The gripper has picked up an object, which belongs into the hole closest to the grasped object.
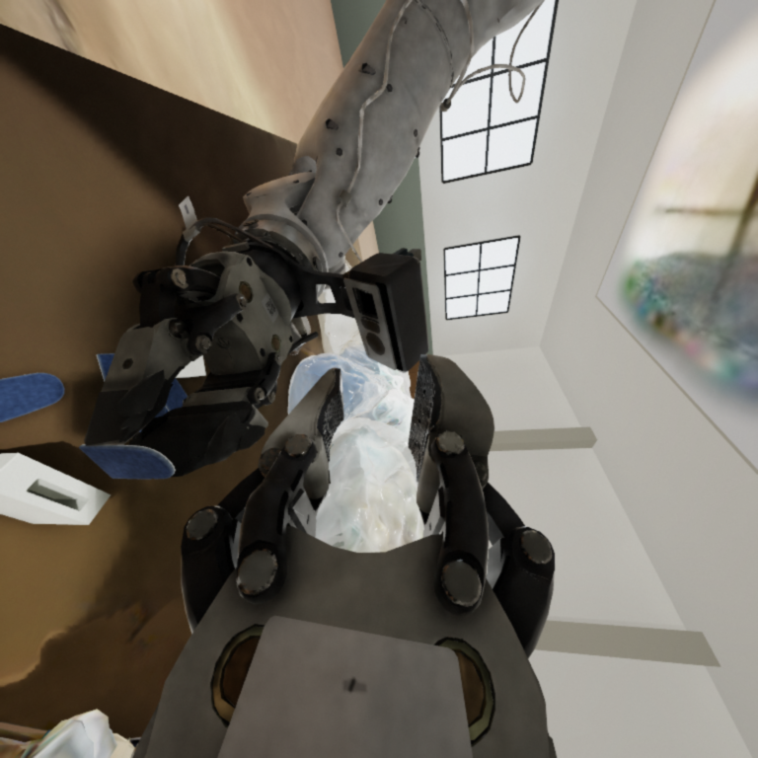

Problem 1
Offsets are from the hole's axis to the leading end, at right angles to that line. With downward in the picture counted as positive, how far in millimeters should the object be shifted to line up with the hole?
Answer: +13 mm
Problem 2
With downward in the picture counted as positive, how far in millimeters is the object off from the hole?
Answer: -13 mm
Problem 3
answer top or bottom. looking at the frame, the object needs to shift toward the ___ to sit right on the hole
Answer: bottom
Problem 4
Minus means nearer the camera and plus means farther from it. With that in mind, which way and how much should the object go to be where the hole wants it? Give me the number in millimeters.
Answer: +7 mm
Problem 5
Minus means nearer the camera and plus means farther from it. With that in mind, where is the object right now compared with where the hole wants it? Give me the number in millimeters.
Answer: -7 mm
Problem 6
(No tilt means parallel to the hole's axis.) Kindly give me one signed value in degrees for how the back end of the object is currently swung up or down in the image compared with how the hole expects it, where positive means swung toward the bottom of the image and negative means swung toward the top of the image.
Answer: +2.3°
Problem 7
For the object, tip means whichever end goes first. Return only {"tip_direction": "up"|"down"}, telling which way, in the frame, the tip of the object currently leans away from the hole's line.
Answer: {"tip_direction": "up"}
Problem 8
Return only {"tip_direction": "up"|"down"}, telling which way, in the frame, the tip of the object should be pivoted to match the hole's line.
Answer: {"tip_direction": "down"}
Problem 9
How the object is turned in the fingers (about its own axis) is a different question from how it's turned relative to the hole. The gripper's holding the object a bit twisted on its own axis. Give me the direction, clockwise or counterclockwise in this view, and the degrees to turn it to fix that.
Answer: Counterclockwise, 11.6°
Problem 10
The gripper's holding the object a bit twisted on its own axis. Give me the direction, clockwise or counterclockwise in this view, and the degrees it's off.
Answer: Clockwise, 11.6°
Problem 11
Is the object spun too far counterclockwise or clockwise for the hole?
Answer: Clockwise
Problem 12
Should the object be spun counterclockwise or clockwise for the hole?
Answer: Counterclockwise
